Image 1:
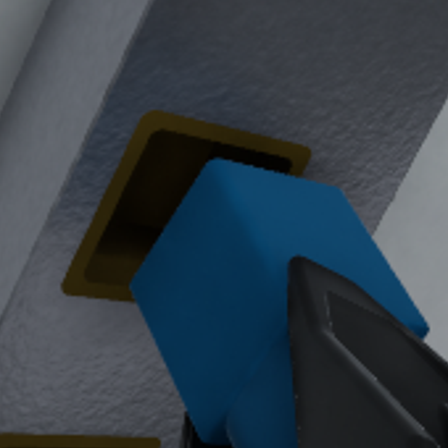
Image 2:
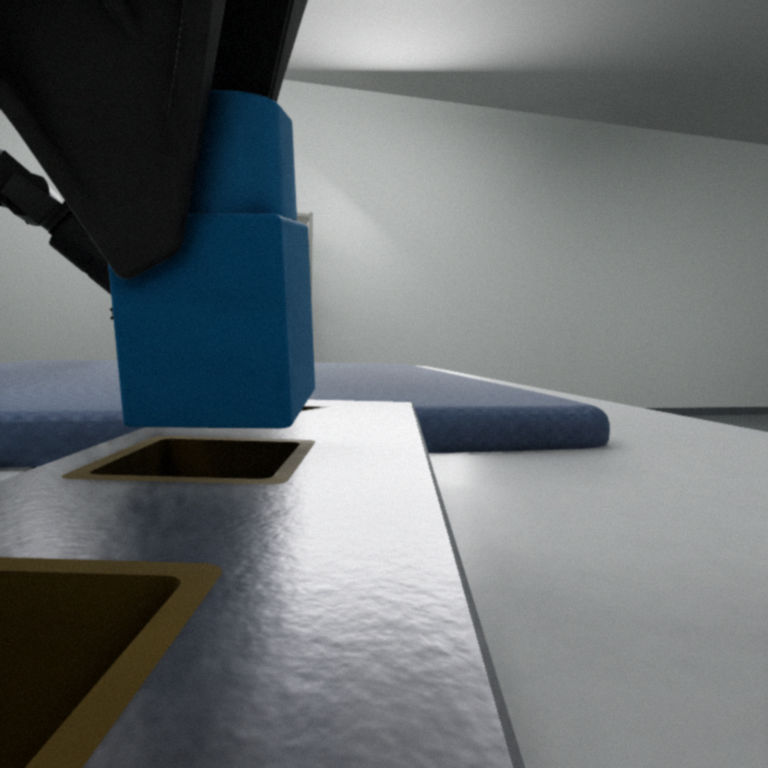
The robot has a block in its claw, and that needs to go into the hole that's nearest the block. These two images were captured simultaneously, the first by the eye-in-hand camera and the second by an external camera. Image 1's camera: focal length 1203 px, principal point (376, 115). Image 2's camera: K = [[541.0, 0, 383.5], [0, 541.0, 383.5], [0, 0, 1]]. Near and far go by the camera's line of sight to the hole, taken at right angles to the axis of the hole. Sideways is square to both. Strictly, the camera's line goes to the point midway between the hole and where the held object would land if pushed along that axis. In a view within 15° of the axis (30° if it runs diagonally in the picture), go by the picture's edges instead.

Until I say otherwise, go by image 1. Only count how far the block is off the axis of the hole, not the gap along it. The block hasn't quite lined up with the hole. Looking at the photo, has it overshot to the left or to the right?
It has overshot to the right.
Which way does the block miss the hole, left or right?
right
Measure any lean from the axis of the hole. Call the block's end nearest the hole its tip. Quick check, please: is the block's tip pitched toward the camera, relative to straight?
Yes
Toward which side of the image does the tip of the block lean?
Right
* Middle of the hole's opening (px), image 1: (191, 218)
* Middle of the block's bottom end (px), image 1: (237, 237)
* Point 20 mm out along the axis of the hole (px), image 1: (236, 275)
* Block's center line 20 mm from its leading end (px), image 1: (277, 310)
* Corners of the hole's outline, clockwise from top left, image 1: (154, 127), (295, 159), (223, 298), (79, 280)
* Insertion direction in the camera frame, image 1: [-0.53, -0.47, 0.71]
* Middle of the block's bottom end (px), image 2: (230, 405)
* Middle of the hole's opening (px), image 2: (208, 455)
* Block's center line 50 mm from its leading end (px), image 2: (214, 158)
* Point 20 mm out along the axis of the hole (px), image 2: (208, 362)
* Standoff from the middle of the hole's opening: 10.6 mm
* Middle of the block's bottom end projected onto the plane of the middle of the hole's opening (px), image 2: (231, 453)
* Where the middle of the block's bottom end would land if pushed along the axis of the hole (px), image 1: (213, 208)
